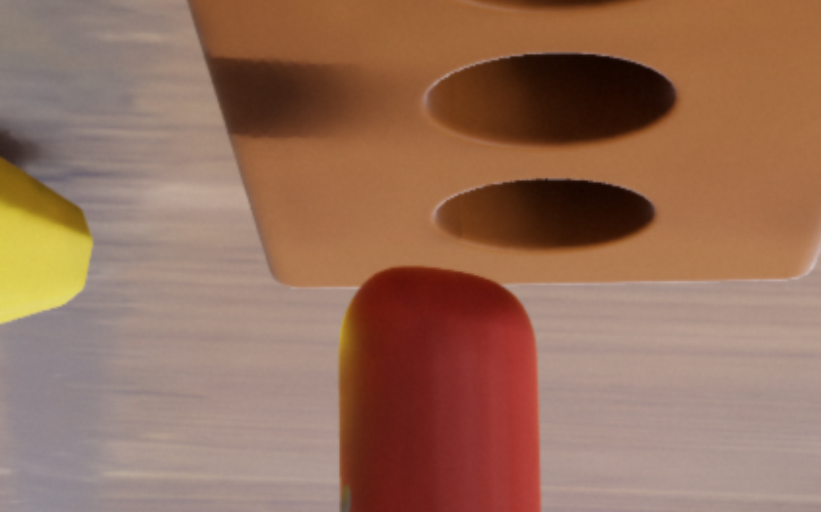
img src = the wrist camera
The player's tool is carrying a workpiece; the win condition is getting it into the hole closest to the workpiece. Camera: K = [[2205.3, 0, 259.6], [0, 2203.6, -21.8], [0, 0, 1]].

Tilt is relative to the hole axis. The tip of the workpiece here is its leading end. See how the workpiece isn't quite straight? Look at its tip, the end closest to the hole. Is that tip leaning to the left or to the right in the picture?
Right

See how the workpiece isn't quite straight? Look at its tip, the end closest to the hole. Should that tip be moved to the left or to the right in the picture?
Left

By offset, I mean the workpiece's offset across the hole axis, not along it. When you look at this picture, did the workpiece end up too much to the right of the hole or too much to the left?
left

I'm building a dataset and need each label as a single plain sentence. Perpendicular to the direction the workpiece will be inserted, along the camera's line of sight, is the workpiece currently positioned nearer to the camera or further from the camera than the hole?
It is positioned nearer to the camera.

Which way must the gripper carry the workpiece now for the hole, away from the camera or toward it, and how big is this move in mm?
Away from the camera, 2.2 mm.

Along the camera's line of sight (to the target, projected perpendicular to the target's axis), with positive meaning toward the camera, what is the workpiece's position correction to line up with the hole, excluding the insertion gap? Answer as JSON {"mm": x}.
{"mm": -2.2}
